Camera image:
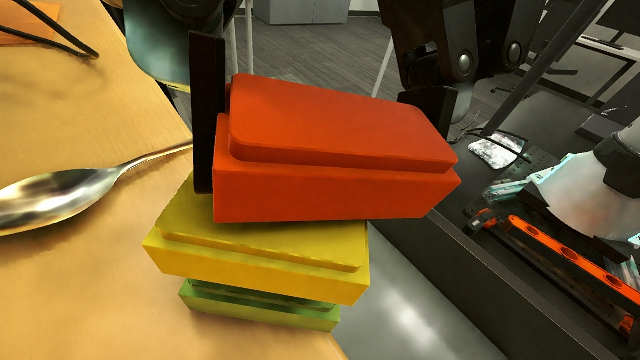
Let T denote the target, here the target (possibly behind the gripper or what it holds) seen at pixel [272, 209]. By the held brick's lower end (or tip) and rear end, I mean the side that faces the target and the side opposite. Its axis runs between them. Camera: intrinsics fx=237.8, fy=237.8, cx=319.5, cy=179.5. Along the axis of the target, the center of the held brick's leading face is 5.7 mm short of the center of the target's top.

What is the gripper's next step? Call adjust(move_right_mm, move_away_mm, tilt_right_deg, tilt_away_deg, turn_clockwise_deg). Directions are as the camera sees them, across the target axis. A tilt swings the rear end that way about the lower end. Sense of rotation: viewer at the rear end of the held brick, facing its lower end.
adjust(-14.5, -11.0, -8, 1, 19)

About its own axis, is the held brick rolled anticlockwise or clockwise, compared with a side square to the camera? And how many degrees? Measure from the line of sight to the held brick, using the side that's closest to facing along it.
Anticlockwise, 32 deg
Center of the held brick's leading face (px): (323, 178)
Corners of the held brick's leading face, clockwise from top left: (220, 136), (386, 152), (422, 218), (213, 224)
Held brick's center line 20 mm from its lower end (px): (346, 130)
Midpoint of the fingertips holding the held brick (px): (320, 206)
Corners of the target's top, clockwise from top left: (196, 162), (364, 195), (367, 268), (147, 228)
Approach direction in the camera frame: [-0.16, 0.69, 0.71]
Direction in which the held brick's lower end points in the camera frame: [-0.30, 0.64, 0.71]
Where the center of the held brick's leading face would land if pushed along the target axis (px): (320, 189)
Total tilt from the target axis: 8 deg
